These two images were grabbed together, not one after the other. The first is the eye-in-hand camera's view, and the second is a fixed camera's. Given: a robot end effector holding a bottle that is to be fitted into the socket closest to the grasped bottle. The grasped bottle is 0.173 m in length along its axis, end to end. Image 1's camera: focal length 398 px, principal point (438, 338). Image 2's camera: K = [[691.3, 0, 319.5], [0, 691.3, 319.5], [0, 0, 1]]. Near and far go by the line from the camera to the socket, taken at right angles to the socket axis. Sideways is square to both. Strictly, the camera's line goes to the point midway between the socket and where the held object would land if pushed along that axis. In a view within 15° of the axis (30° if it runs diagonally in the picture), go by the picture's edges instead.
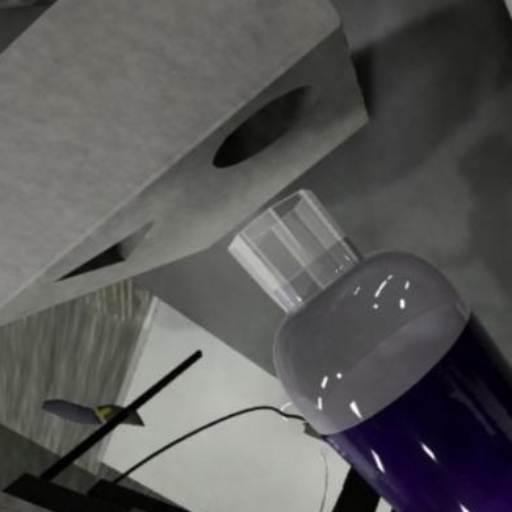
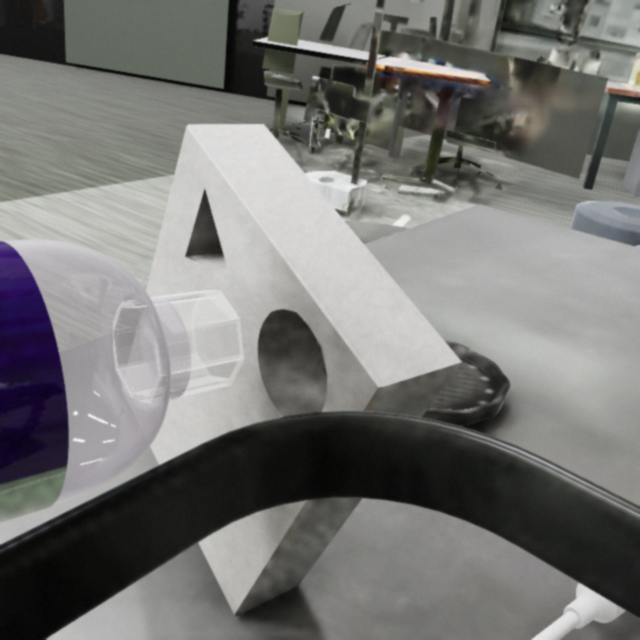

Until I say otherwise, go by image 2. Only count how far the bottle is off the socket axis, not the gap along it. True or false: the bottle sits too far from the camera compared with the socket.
True
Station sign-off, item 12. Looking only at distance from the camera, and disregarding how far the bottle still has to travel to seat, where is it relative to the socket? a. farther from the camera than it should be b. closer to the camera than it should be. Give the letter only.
a
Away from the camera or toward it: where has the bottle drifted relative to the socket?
Away from it
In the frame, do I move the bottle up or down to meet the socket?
down
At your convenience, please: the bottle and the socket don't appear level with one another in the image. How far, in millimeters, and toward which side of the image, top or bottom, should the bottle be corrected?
Toward the bottom, 10 mm
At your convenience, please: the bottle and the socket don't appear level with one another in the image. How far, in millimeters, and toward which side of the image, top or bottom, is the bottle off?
Toward the top, 10 mm
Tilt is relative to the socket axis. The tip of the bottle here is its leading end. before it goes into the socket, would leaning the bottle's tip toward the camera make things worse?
no
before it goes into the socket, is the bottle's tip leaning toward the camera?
no
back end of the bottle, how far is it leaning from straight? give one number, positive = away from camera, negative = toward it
-4°
